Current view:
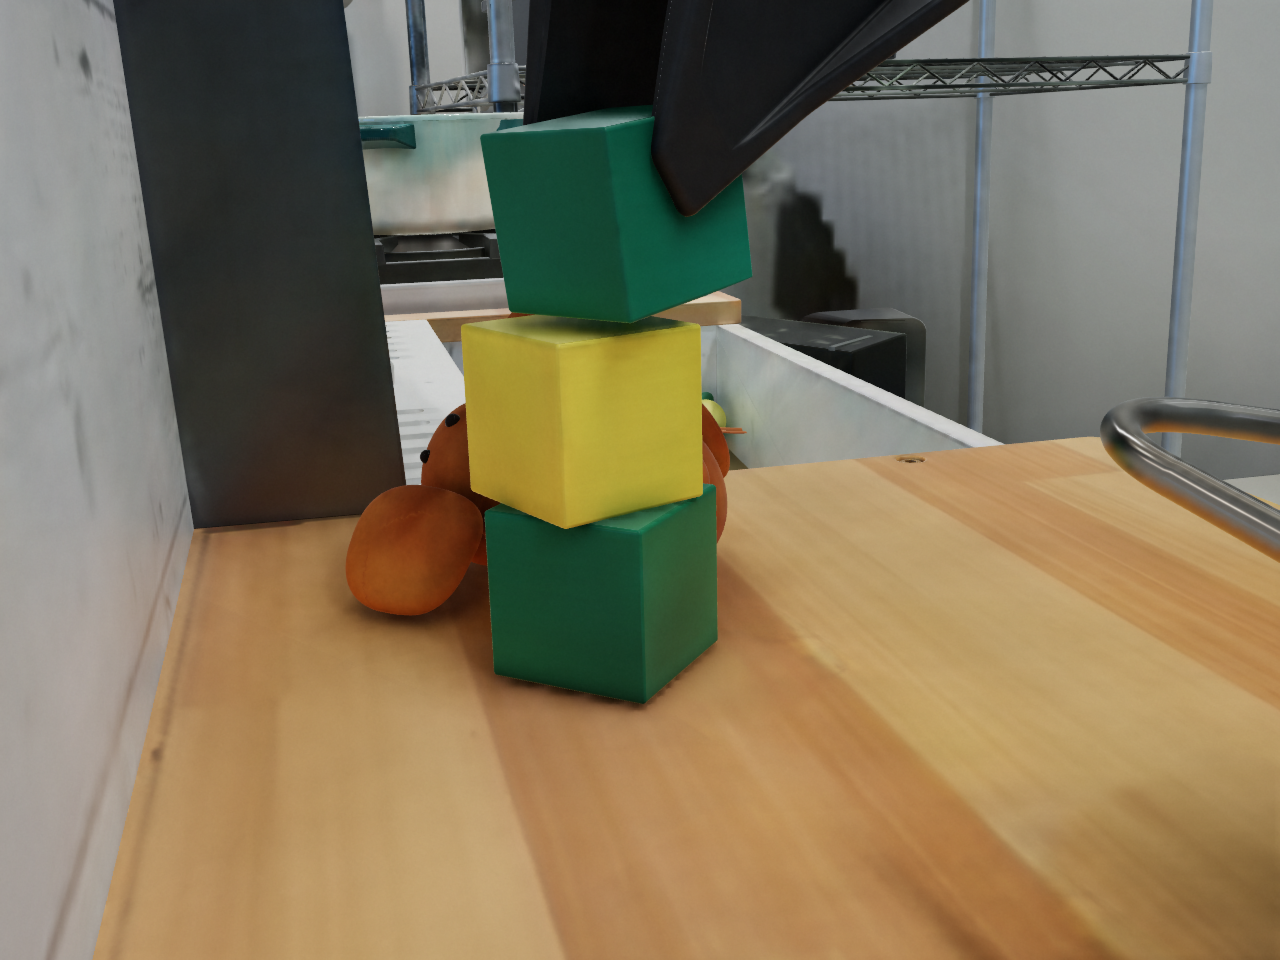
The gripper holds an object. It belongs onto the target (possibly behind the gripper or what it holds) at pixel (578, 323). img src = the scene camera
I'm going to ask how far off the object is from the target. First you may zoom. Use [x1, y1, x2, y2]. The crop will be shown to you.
[410, 0, 950, 540]
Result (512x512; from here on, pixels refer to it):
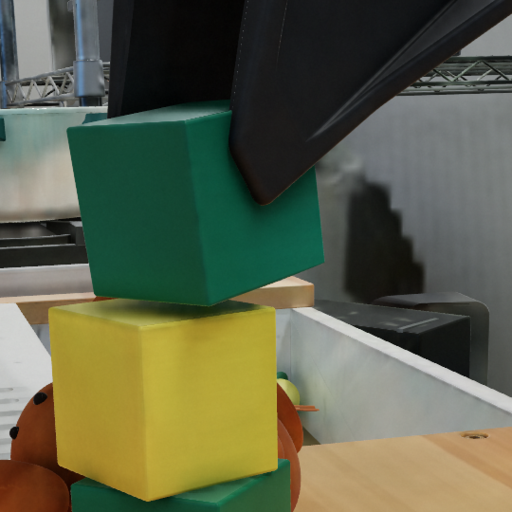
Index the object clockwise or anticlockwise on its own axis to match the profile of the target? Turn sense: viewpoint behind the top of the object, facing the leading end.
Clockwise
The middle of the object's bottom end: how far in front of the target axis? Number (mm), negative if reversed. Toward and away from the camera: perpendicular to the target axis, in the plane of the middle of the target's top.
-2
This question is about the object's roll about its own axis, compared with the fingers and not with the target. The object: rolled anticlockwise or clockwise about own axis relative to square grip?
Anticlockwise
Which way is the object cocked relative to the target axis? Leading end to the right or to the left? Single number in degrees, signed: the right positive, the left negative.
+6.2
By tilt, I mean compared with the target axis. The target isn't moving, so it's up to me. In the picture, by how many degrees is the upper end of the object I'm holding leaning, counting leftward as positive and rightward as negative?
6.2°
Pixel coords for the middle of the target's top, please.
[160, 306]
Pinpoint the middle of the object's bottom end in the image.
[209, 281]
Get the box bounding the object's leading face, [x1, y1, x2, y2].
[92, 258, 327, 307]
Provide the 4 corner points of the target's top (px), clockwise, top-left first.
[45, 307], [178, 290], [278, 306], [138, 327]
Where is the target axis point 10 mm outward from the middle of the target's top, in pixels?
[157, 248]
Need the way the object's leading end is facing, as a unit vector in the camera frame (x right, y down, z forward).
[0.13, 0.93, 0.34]
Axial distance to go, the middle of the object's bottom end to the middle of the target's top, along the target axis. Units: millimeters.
4 mm
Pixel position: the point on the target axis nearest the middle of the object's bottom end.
[159, 284]
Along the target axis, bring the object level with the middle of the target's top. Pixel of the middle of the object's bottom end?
[210, 303]
